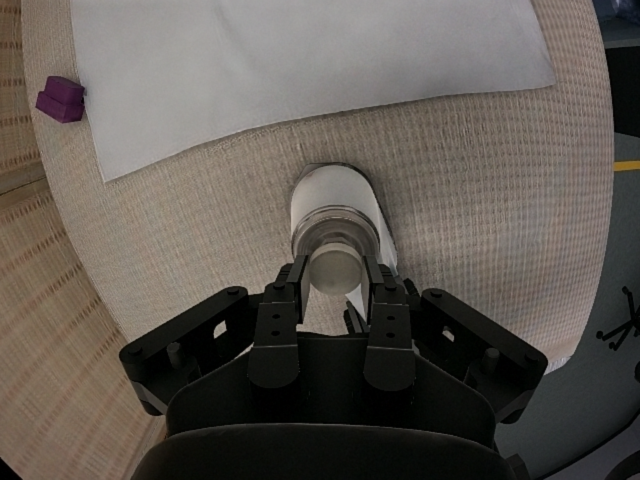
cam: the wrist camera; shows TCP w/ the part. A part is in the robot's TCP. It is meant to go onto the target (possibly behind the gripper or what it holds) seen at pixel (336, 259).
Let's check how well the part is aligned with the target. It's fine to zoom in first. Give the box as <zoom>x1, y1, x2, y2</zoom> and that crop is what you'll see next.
<zoom>280, 210, 380, 310</zoom>
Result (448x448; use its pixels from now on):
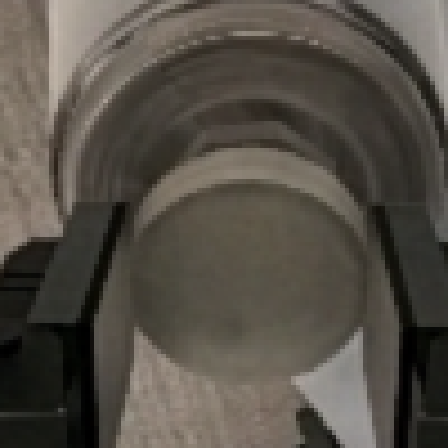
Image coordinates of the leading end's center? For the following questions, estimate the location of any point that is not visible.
(249, 253)
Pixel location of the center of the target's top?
(251, 223)
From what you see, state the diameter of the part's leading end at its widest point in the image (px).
238
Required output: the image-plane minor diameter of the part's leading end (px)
201
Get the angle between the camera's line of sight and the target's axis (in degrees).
27.5
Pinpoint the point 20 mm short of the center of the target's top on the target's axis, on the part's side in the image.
(254, 302)
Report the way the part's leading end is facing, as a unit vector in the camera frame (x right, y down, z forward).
[0.05, -0.45, 0.89]
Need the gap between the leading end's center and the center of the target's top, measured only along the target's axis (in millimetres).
4.9
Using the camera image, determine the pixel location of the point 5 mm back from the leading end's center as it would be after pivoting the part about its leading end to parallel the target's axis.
(249, 272)
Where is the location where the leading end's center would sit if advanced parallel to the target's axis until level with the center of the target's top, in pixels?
(248, 235)
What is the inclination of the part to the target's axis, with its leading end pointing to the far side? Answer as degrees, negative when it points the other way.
-3.1
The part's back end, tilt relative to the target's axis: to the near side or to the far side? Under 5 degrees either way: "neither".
neither
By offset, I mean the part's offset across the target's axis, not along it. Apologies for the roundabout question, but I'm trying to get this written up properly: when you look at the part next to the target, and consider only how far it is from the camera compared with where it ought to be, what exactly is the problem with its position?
It's too far from the camera
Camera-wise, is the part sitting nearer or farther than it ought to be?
farther
